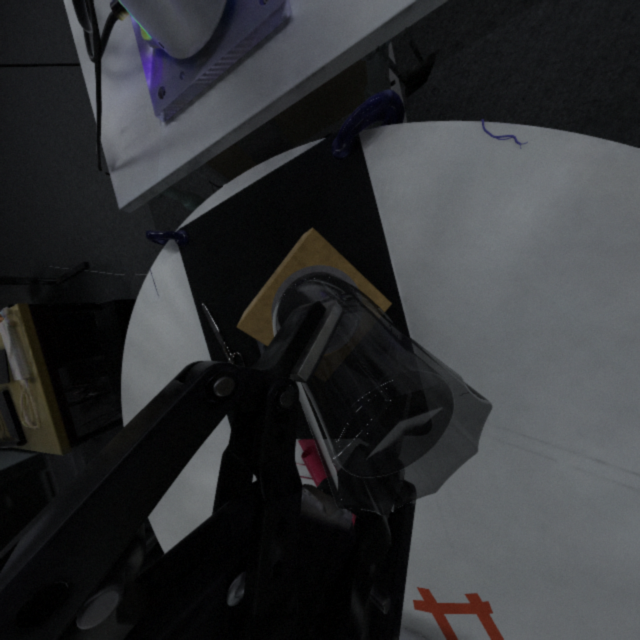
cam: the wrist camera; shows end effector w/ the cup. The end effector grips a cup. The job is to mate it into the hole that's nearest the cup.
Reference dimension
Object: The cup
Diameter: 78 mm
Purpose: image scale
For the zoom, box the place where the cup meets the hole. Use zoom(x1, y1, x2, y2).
zoom(160, 170, 490, 500)
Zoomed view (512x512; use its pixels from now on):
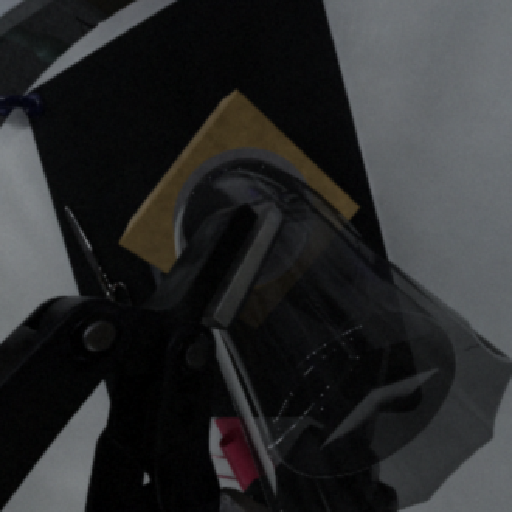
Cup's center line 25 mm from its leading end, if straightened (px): [258, 249]
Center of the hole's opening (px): [247, 222]
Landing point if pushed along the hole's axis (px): [237, 221]
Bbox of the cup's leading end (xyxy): [174, 162, 311, 295]
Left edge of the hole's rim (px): [183, 226]
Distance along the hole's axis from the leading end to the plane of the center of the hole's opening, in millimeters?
Can't tell exactly from this far: probably 17 to 38 mm. A closer look would help.
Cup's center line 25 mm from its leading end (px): [260, 252]
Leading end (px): [247, 233]
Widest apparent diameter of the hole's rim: 126 px
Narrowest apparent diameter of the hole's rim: 118 px
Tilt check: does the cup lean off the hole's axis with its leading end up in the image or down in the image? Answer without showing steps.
Up
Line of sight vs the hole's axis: 20°
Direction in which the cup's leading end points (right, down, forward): [-0.27, -0.36, 0.89]
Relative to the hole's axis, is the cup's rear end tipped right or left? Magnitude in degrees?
Right, 3°
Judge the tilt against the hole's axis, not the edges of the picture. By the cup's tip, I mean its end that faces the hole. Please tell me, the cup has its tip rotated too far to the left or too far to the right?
Too far to the left.
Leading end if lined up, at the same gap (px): [257, 235]
